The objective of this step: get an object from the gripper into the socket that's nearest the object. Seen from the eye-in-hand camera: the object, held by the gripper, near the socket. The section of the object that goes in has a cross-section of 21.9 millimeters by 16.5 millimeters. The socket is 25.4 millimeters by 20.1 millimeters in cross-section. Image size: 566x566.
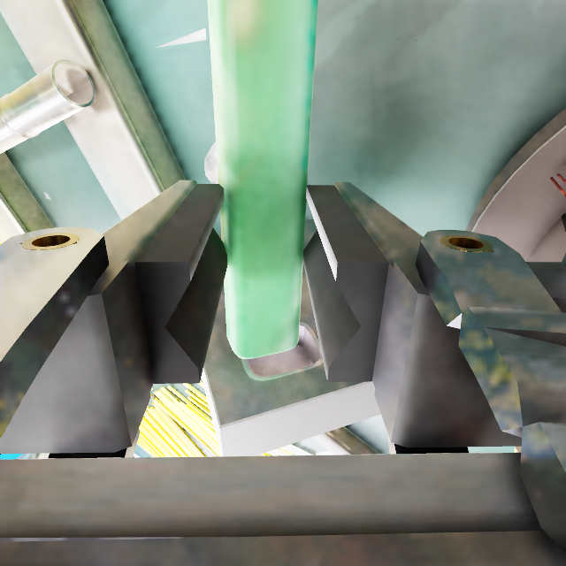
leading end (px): (262, 342)
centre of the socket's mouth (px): (280, 349)
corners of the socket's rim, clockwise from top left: (237, 337), (303, 321), (325, 361), (254, 381)
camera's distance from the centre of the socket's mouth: 14.1 cm
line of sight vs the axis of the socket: 41.6°
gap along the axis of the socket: 8 mm
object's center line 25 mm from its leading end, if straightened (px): (262, 283)
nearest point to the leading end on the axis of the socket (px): (281, 333)
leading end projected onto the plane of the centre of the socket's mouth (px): (262, 357)
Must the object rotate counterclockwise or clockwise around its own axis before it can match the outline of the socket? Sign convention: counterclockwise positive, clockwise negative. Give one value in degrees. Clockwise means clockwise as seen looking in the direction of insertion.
-0.1
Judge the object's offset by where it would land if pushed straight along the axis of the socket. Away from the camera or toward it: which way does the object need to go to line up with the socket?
away
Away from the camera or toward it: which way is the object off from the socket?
toward
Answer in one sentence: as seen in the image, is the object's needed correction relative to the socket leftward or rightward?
Its needed correction is rightward.
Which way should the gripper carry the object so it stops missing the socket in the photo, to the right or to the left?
It should carry it to the right.
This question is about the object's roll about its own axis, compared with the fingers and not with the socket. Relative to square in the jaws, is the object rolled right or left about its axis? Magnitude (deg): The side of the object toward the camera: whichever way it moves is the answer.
18.9° right
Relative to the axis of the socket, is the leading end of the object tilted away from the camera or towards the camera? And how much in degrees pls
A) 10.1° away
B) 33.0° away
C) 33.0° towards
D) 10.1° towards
D
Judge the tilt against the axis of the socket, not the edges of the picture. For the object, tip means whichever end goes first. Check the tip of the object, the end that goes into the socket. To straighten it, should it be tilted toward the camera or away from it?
Away from it
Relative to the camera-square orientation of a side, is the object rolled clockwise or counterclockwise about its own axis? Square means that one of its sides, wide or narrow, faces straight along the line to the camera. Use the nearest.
counterclockwise
